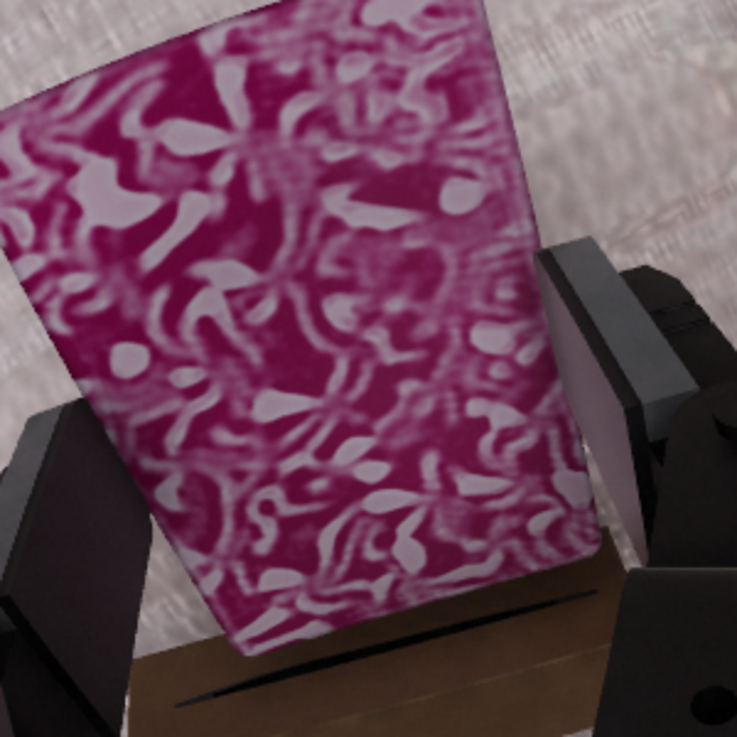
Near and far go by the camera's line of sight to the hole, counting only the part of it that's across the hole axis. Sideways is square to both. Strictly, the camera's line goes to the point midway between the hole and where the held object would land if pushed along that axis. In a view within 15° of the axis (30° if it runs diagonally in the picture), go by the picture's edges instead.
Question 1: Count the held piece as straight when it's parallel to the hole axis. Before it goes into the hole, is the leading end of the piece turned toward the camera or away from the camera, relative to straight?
toward
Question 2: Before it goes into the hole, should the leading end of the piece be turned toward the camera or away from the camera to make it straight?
away
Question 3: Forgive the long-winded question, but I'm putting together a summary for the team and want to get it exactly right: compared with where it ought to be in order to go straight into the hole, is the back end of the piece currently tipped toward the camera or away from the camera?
Away
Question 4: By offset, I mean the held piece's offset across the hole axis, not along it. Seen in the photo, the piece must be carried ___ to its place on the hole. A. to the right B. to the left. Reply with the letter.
B
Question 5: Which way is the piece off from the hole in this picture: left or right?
right
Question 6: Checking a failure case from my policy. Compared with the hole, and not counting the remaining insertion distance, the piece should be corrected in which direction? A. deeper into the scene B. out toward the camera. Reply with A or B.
A
